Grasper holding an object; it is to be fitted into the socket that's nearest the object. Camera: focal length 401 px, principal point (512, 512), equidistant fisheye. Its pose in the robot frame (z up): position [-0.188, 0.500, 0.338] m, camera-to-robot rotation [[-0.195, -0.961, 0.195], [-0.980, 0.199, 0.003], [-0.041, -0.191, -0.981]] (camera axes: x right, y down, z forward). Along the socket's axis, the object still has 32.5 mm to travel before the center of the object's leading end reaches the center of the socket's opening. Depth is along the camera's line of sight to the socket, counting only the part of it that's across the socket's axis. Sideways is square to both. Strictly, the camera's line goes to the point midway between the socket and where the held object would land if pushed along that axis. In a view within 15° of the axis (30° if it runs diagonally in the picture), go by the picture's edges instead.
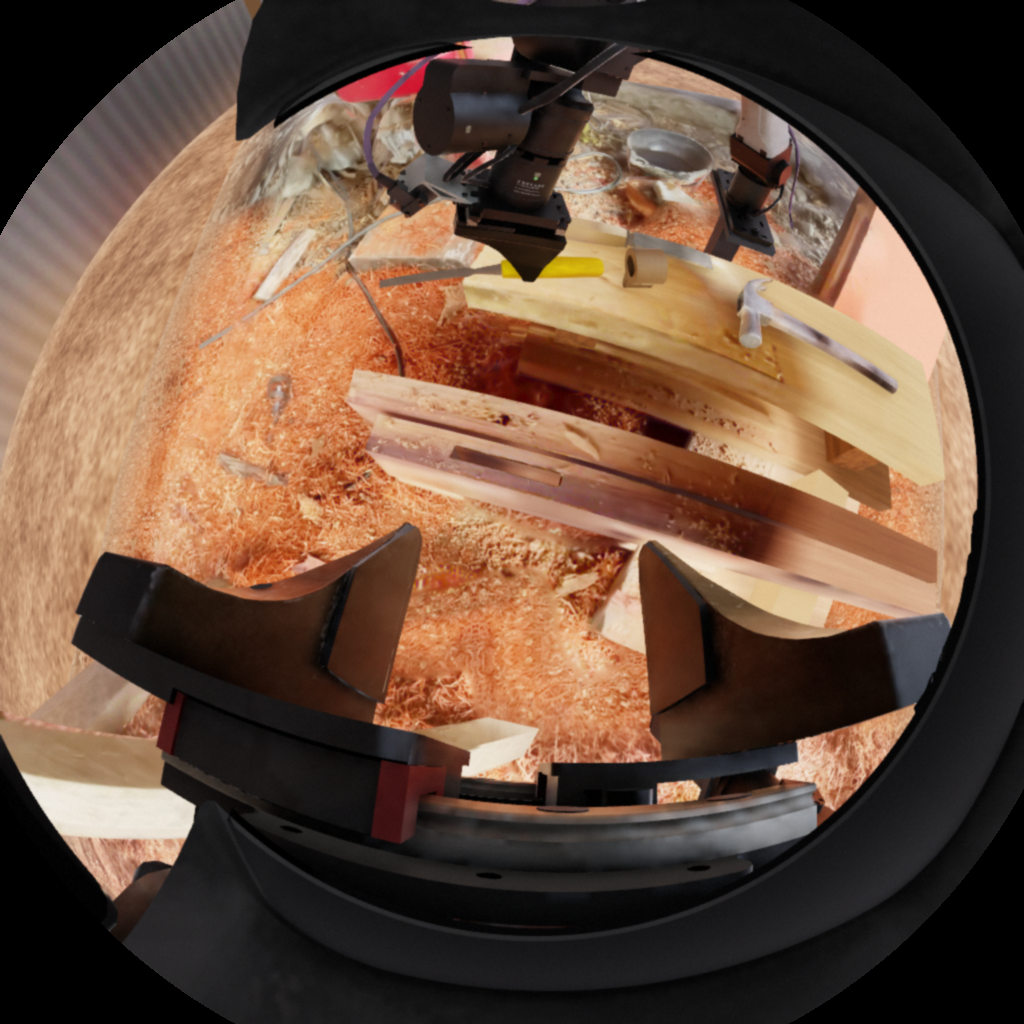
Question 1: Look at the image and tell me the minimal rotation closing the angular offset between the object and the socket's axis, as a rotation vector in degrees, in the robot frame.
[-4, 0, 0]
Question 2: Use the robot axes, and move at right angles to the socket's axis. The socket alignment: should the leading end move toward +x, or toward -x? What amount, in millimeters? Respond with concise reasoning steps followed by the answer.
Move toward the bottom of the picture ≈ -1.8 mm, along [-0.70, 0.06, -0.71]
Move further from the camera ≈ -1.6 mm, along [0.71, -0.06, -0.70]
x: -1.8 × -0.7 + -1.6 × 0.71 = 0.1 mm
=> 0.1 mm +x
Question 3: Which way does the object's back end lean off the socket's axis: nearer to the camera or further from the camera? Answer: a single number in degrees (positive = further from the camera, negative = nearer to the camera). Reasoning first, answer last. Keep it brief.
If it were straight, the object would be seen about 75° from end-on
It's seen about 72° from end-on
Its back end leans 75 - 72 = 3° nearer to the camera, so its leading end points further from the camera
=> -3
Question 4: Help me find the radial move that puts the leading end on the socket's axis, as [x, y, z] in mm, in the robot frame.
[0.1, 0.0, 2.4]
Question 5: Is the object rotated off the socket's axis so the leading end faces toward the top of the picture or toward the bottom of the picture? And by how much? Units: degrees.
3° down
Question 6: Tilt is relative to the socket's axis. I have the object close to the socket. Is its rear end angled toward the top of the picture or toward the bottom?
Top
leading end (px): (602, 267)
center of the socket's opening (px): (630, 266)
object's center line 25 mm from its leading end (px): (581, 267)
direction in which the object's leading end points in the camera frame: [0.99, -0.11, 0.06]
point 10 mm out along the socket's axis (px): (622, 266)
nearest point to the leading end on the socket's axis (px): (603, 266)
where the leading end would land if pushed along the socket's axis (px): (630, 267)
